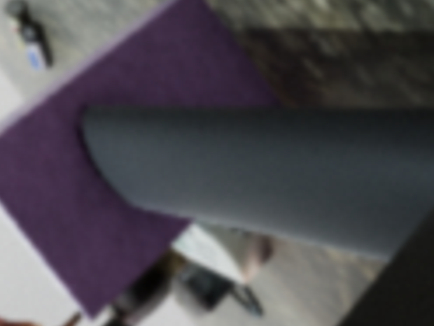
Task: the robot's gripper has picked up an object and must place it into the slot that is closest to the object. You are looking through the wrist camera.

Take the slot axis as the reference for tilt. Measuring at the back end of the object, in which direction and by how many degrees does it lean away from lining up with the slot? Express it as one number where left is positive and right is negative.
-14.6°
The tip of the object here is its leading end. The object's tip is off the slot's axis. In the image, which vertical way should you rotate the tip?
Down
